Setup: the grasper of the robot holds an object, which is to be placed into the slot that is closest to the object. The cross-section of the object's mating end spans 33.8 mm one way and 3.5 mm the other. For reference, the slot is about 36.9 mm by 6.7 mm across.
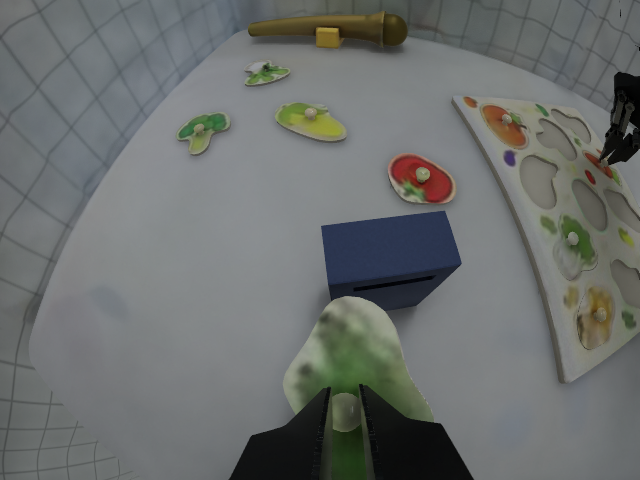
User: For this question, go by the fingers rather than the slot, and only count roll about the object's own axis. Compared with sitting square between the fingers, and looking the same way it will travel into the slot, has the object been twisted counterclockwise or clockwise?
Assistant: counterclockwise
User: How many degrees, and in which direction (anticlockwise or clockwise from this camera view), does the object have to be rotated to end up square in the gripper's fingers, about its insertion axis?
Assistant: 25°, clockwise
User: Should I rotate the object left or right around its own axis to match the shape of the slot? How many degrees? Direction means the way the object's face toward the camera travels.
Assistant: right, 24°
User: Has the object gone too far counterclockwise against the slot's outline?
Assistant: Yes
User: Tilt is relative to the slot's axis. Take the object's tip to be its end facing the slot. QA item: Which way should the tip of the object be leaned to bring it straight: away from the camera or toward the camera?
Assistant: The tip should be leaned 12° toward the camera.
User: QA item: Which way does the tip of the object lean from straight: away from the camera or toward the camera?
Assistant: The tip leans 12° away from the camera.
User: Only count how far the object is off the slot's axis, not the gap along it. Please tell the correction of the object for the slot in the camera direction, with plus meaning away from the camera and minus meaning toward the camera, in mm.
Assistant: +19.2 mm
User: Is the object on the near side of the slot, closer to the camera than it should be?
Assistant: Yes
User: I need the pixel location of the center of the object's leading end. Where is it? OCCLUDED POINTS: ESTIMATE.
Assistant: (341, 299)
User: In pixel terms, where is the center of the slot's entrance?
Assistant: (395, 283)
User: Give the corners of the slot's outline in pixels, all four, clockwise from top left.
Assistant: (353, 287), (437, 274), (432, 279), (353, 291)
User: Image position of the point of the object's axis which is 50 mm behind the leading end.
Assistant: (360, 441)
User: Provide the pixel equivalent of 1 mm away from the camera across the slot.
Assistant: 0.6
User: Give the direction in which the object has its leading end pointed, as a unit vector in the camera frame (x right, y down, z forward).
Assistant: [-0.09, -0.78, 0.62]
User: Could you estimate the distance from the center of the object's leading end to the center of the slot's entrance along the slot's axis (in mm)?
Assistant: 7.2 mm
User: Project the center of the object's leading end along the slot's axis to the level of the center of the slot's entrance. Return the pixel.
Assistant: (339, 280)
